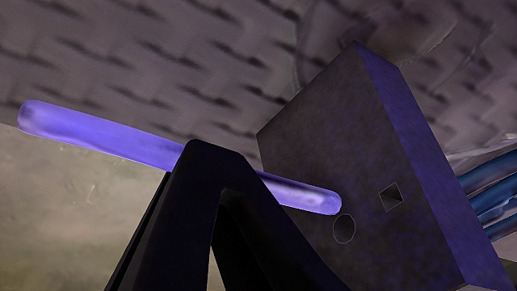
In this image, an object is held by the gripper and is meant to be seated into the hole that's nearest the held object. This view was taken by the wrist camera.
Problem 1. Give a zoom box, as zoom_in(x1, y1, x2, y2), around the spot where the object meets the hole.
zoom_in(220, 121, 390, 291)
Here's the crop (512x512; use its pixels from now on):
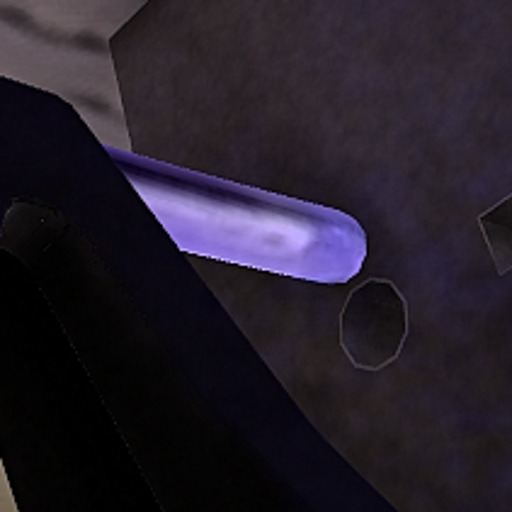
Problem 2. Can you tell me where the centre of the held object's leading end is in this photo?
(349, 252)
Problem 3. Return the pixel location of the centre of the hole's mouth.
(372, 323)
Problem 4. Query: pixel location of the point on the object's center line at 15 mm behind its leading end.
(223, 216)
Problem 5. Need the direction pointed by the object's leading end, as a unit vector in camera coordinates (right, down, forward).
[0.81, 0.27, 0.51]
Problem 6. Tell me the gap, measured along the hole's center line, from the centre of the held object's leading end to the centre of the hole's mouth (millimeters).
6 mm
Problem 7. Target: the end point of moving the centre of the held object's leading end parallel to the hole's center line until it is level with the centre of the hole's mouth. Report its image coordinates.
(393, 265)
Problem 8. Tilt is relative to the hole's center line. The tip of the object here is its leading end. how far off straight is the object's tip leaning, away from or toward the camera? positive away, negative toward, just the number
-3.7°
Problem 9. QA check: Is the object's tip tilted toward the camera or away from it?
The tip is tilted 3.7° toward the camera.
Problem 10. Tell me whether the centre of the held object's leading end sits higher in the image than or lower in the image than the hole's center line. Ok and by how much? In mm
Higher, 6 mm
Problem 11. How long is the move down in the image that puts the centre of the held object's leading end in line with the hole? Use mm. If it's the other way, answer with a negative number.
6
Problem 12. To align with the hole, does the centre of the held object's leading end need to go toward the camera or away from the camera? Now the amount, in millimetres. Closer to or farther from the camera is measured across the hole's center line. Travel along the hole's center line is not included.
Away, 1 mm
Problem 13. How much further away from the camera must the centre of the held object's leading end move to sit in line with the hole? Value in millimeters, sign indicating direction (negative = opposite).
1
